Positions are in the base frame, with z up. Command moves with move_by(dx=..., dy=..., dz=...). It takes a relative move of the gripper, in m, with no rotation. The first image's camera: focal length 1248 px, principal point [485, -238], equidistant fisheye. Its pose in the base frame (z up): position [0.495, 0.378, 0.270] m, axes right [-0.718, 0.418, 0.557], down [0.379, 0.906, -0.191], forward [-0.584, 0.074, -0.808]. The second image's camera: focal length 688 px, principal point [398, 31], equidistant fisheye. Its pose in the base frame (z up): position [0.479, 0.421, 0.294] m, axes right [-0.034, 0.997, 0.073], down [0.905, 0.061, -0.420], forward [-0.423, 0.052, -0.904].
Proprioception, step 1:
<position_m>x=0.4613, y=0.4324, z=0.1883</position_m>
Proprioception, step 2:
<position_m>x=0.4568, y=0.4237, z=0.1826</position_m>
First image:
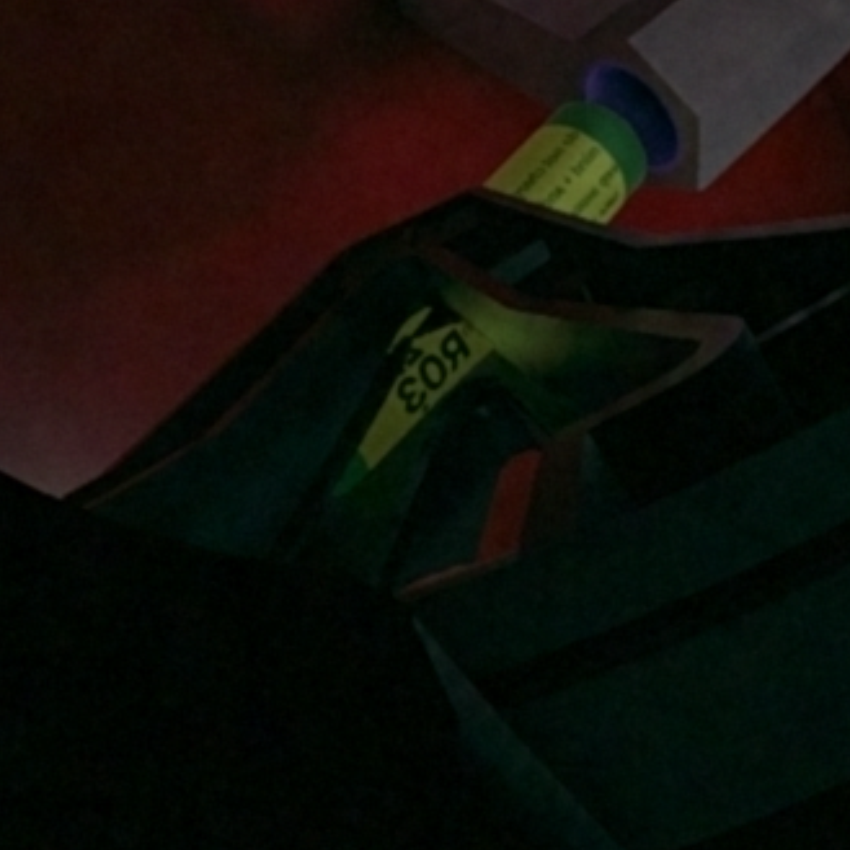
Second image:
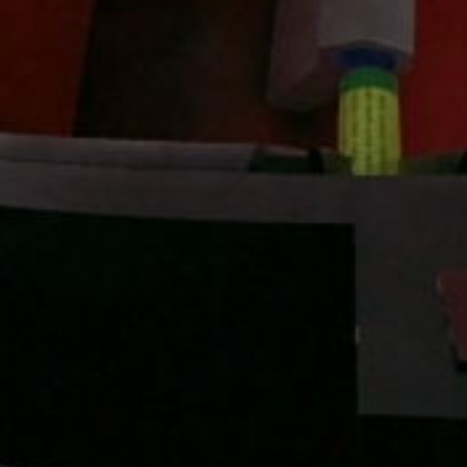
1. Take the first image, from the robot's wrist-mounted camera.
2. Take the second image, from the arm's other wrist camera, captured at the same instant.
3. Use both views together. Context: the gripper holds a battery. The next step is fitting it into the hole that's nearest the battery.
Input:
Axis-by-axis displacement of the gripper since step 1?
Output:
x=-0.0045, y=-0.0087, z=-0.0057
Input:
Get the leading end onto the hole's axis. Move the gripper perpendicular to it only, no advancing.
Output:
move_by(dx=0.0000, dy=-0.0008, dz=0.0016)
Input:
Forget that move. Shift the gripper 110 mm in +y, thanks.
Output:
move_by(dx=0.0000, dy=0.1100, dz=0.0000)
